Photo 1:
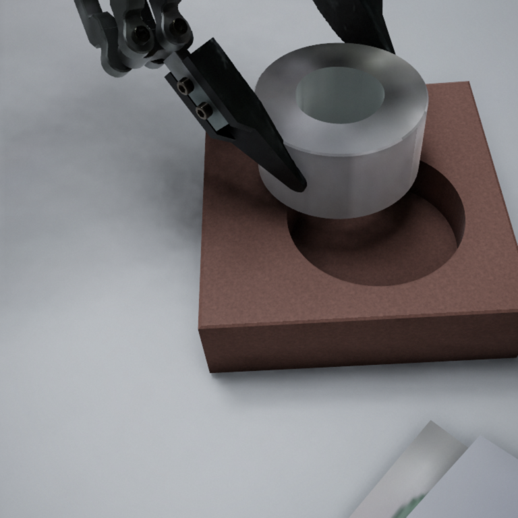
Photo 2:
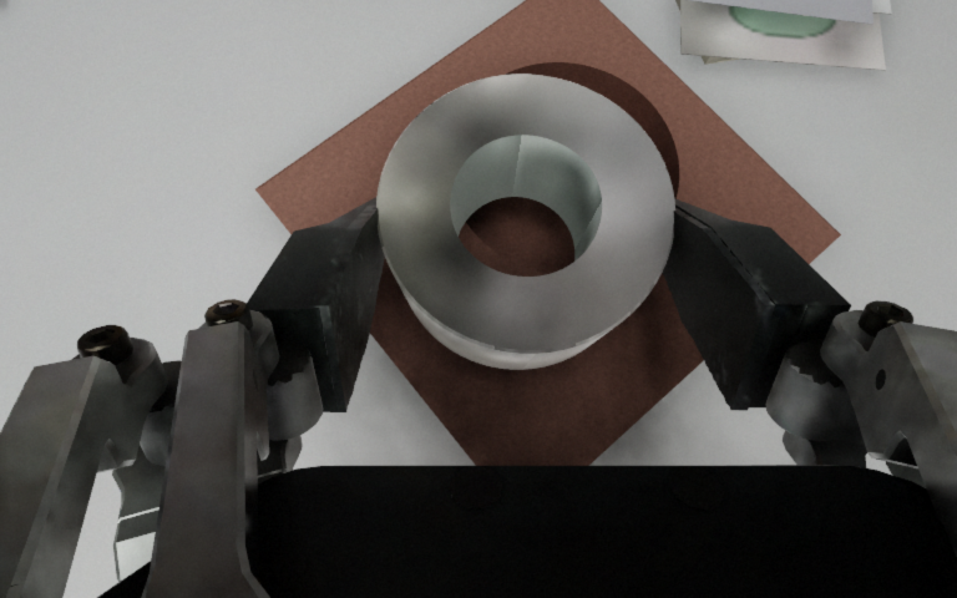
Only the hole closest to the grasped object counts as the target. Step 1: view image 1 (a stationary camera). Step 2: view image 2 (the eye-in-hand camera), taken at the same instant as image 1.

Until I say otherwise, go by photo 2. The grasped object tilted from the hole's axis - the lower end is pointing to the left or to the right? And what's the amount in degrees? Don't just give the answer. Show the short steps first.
Lower end at (515, 252)
30 mm back along its center line: (524, 208)
If it were straight, that would be at (527, 207)
The difference has a component of 2.4 px to the left
At about 4.68 px/mm, that's 2.4 / 4.68 = 0.5 mm
Its top leans asin(0.5 / 30) = 1° that way, so its lower end points to the right
=> 1° right

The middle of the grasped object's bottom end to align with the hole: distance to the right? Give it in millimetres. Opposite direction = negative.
+4.9

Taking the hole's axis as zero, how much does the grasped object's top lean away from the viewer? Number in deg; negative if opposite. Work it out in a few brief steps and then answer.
Lower end at (515, 252)
30 mm back along its center line: (524, 208)
If it were straight, that would be at (527, 207)
The difference has a component of 1.9 px toward the viewer
At about 4.35 px/mm, that's 1.9 / 4.35 = 0.4 mm
Its top leans asin(0.4 / 30) = 1° that way, so its lower end points away from the viewer
=> -1

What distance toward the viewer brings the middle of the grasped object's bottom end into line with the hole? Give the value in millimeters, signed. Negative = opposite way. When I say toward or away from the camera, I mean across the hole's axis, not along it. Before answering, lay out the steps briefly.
Photo 2: lower end at (515, 252), hole at (563, 163)
Photo 1: lower end at (337, 159), hole at (375, 213)
Let g be the gap along the axis, d the offset away from photo 2's camera, and s the offset to the right in photo 2
s ≈ -4.9 mm
In photo 2 it looks -25.7 mm out along the axis: 0.49 g + 0.87 d + 0.03 s = -25.7
In photo 1 it looks 20.0 mm out along the axis: 0.65 g - 0.57 d - 0.51 s = 20.0
Solving: g = 0.8 mm, d = -29.8 mm
=> -29.8
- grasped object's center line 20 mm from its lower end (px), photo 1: (338, 120)
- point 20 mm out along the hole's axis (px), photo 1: (378, 176)
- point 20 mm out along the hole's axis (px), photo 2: (577, 124)
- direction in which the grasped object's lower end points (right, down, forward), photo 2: [0.00, 0.23, 0.97]
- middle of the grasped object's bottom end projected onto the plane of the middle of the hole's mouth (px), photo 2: (514, 253)
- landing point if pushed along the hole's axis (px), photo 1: (337, 161)
